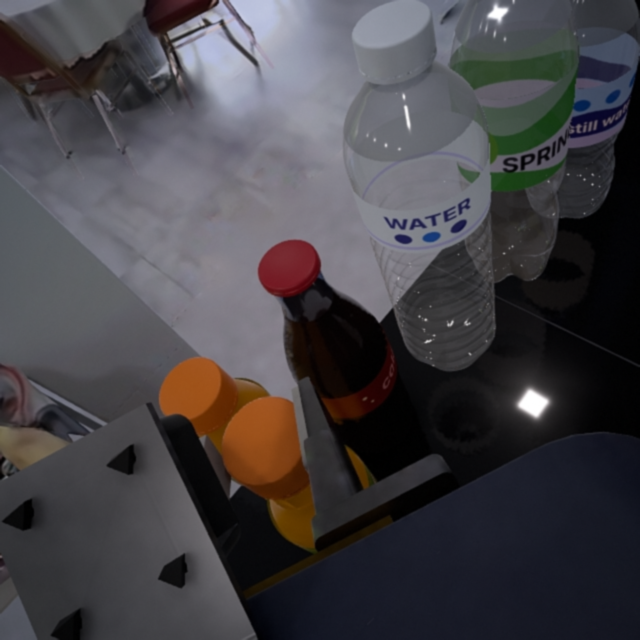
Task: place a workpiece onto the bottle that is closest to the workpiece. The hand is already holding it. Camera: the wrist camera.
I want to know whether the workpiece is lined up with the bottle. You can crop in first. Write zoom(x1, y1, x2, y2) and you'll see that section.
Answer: zoom(240, 400, 410, 570)
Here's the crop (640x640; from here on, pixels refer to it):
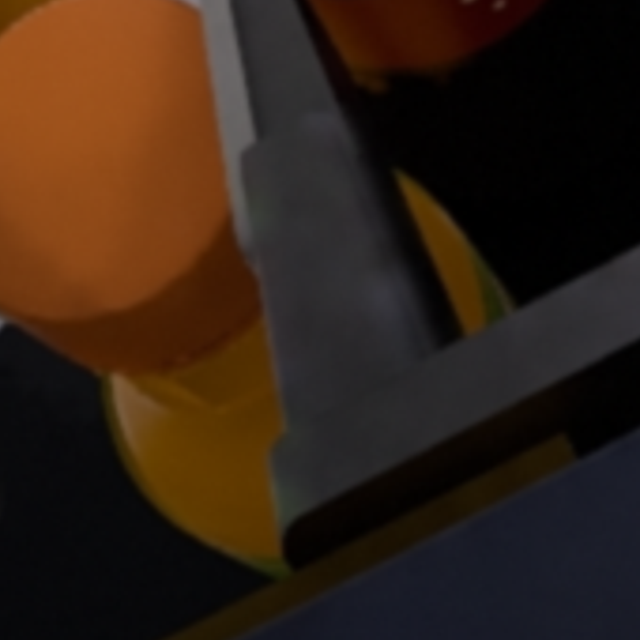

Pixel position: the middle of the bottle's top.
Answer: (175, 246)

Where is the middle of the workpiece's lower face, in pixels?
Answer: (157, 205)

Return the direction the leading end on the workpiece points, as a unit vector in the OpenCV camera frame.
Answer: [0.30, 0.52, 0.80]

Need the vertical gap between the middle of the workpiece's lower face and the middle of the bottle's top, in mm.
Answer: 14 mm

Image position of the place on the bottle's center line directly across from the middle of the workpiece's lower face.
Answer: (127, 206)

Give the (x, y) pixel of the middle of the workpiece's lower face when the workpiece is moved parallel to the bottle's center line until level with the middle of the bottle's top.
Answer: (203, 246)

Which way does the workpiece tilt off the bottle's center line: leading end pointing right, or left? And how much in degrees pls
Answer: 0°

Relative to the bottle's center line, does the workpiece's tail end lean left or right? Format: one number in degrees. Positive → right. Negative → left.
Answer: 0

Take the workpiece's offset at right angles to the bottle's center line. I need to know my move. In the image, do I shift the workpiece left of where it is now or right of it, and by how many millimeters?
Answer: Left of it, 3 mm

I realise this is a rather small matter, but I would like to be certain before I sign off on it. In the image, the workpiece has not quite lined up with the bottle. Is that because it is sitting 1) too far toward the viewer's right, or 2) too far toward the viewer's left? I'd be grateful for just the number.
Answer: 1
